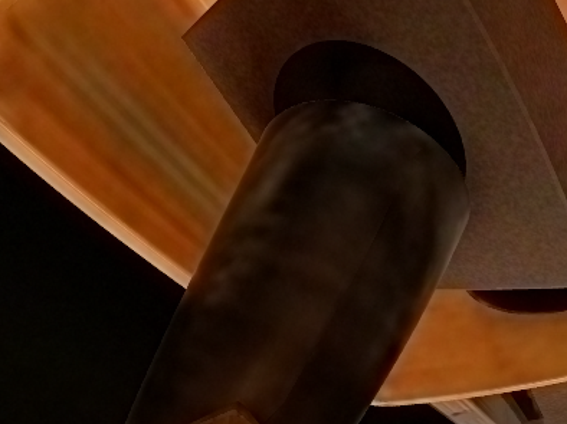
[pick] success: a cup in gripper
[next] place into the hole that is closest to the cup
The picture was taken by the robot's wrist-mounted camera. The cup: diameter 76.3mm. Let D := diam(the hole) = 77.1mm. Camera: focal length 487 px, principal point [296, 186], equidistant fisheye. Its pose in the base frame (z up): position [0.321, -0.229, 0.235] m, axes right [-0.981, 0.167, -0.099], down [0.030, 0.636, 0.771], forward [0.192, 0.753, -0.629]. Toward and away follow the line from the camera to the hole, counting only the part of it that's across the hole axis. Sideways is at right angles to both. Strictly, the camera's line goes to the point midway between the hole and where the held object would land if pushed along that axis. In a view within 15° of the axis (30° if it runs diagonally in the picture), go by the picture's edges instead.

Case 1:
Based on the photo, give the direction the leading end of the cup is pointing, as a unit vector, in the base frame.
[-0.32, 0.04, -0.95]

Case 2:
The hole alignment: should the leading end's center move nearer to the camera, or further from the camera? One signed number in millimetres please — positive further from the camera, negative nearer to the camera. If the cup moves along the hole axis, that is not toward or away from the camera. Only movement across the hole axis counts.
-6

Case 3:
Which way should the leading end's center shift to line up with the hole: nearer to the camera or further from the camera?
Nearer

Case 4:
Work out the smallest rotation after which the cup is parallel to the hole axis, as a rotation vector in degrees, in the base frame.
[5, 12, -1]

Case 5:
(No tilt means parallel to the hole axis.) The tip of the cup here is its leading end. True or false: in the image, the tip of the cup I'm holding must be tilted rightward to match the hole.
True
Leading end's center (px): [360, 187]
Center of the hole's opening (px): [361, 142]
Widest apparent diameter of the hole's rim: 221 px
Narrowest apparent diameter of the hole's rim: 150 px
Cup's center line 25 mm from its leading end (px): [332, 245]
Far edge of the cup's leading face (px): [317, 230]
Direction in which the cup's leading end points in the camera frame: [0.42, -0.71, 0.56]
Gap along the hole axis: 10 mm
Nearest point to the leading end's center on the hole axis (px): [344, 159]
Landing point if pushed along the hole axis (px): [375, 170]
